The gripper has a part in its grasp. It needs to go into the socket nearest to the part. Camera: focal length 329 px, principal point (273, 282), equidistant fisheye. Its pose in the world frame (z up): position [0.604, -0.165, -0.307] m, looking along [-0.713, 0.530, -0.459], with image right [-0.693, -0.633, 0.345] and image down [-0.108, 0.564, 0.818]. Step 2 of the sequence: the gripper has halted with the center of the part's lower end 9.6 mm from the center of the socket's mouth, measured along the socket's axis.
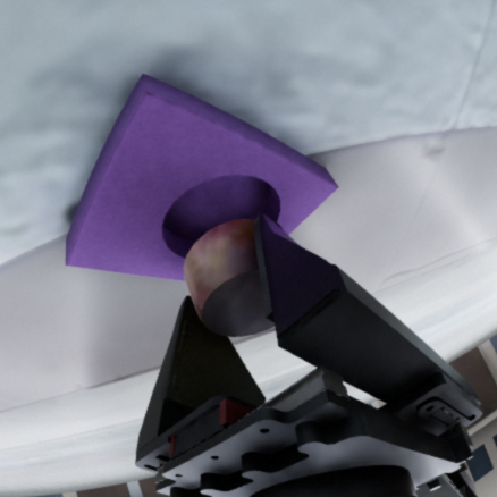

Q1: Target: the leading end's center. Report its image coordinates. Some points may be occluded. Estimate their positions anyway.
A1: (237, 260)
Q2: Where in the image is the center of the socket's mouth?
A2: (223, 223)
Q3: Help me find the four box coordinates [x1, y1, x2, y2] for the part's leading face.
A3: [184, 217, 287, 295]
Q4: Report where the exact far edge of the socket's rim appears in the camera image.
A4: (234, 255)
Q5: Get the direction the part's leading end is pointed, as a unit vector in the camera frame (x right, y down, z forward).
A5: [-0.32, -0.72, 0.61]
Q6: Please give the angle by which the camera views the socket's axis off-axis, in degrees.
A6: 50 degrees
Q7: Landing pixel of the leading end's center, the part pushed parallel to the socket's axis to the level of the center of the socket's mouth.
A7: (231, 246)
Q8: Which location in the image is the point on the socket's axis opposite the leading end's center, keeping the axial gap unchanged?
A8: (228, 238)
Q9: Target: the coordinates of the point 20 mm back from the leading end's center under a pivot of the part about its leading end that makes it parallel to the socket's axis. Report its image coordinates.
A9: (249, 293)
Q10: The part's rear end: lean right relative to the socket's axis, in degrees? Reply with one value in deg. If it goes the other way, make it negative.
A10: 0
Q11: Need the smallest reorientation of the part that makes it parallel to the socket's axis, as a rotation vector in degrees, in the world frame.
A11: [-7, -8, 0]
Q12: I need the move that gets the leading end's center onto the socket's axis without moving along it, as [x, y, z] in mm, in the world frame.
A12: [15.0, -13.2, 0.0]
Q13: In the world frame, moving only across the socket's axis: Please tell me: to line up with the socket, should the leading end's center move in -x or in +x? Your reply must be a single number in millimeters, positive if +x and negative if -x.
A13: 15.0
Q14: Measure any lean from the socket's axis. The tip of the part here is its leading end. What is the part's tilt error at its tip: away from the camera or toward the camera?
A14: The tip is off by 10° away from the camera.
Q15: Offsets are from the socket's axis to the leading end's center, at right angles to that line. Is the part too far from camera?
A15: Yes
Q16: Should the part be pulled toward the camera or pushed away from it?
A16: pulled
